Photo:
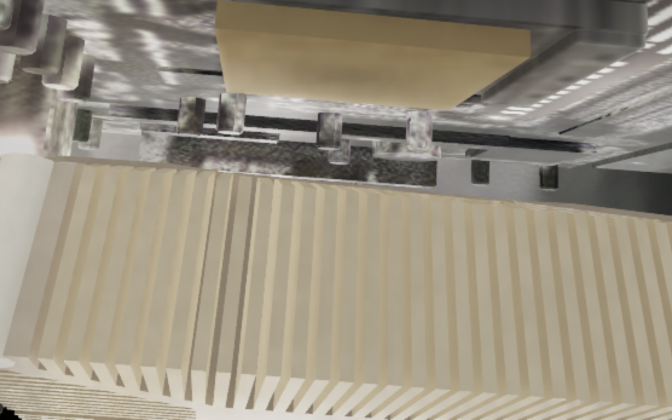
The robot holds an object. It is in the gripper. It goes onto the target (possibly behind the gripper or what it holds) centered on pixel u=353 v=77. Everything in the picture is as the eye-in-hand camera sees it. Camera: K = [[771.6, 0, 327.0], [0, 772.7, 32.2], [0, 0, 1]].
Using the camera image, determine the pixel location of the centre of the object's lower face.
(344, 226)
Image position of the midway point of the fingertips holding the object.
(330, 288)
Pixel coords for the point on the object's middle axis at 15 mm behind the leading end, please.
(340, 339)
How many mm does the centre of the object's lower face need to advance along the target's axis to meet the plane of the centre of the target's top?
22 mm
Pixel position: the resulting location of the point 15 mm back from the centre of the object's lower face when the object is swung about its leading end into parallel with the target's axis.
(337, 341)
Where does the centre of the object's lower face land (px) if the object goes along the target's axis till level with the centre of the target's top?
(352, 76)
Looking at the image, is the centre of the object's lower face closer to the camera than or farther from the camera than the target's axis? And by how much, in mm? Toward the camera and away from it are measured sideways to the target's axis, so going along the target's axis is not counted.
1 mm closer
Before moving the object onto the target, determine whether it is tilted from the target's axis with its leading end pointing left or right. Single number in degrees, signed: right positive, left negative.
-1
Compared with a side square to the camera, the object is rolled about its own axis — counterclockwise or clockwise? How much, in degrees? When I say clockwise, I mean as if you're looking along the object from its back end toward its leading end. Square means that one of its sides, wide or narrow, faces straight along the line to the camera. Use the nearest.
8° clockwise
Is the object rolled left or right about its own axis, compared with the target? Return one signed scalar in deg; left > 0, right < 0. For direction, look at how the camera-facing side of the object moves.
-1
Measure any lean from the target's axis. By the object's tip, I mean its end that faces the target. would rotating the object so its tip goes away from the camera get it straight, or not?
no
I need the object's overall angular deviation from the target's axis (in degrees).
18
